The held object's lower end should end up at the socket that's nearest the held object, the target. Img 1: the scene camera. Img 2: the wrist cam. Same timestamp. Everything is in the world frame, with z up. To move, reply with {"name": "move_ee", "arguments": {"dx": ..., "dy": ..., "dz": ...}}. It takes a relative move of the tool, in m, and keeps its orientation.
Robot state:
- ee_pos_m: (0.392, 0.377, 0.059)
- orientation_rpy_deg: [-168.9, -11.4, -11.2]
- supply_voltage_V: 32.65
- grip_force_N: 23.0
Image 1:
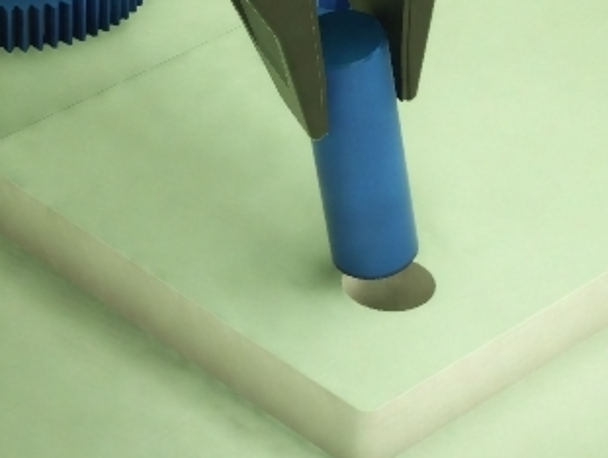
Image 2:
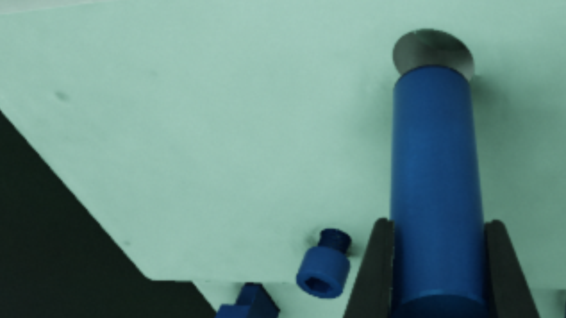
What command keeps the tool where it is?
{"name": "move_ee", "arguments": {"dx": 0.000, "dy": 0.000, "dz": 0.000}}
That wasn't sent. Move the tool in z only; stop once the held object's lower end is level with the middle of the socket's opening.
{"name": "move_ee", "arguments": {"dx": 0.000, "dy": 0.000, "dz": -0.004}}
